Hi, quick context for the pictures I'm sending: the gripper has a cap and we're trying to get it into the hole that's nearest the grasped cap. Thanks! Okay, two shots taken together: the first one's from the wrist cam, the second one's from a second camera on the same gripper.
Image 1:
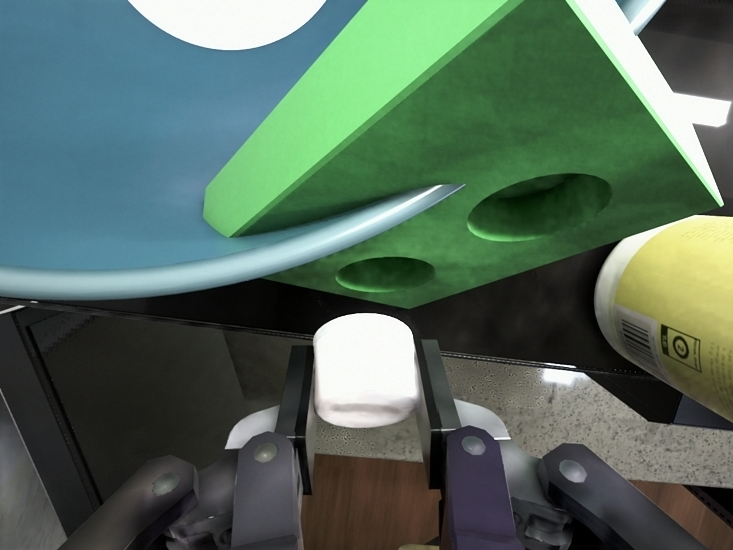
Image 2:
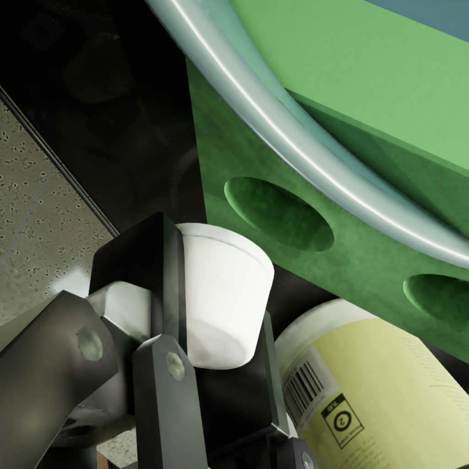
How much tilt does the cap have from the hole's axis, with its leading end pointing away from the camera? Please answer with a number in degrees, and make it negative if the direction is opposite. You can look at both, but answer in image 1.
18
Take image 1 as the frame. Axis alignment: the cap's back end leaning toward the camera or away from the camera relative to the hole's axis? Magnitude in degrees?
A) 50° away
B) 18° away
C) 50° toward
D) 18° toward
D
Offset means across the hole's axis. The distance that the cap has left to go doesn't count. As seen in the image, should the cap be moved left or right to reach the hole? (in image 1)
Right
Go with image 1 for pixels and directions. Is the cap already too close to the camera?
No
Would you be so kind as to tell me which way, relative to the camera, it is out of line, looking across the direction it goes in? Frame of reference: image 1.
Away from the camera
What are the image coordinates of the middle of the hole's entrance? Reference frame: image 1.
x=385, y=276
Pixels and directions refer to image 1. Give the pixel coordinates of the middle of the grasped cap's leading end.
x=363, y=340
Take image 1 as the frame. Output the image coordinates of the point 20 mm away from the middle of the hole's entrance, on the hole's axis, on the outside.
x=389, y=336
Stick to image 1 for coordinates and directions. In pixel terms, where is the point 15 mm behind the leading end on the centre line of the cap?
x=365, y=385
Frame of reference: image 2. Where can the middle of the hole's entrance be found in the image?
x=277, y=216
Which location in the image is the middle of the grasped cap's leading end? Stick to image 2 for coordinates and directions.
x=213, y=260
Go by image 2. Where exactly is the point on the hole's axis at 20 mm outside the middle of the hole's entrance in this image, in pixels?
x=240, y=279
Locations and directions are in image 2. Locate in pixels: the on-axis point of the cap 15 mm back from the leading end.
x=195, y=313
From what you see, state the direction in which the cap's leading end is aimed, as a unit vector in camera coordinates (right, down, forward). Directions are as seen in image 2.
[0.26, -0.80, 0.54]
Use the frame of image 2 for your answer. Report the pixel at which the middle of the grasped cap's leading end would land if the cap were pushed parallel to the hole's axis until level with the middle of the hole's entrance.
x=252, y=196
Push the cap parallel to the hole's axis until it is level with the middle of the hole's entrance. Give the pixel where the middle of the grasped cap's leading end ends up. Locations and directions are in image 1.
x=360, y=280
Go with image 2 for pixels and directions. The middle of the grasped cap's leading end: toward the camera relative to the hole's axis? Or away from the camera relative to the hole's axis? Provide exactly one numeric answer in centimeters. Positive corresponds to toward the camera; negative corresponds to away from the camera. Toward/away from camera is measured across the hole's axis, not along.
0.3
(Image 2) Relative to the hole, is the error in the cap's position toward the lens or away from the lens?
Toward the lens
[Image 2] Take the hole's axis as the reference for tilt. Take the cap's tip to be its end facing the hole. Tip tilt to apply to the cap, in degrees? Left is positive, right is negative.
-12°
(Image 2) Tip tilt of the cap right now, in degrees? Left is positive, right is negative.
+12°
